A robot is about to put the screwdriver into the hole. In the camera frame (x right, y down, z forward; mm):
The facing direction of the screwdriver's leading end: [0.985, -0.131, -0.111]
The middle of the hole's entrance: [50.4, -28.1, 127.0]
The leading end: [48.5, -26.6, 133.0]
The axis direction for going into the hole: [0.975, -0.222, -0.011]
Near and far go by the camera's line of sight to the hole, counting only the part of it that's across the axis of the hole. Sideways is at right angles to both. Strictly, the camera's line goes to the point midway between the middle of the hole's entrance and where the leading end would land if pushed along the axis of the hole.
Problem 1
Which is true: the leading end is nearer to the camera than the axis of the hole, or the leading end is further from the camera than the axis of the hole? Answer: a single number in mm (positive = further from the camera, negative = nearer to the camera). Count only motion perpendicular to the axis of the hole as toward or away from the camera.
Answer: 5.8
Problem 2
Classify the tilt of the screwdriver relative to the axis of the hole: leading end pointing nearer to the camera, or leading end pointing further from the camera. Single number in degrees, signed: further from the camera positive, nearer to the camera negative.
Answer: -6
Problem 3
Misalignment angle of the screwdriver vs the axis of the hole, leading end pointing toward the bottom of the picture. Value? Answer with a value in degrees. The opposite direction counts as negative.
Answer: 4
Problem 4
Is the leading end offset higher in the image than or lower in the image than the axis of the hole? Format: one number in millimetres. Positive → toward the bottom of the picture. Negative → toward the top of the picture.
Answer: 1.7
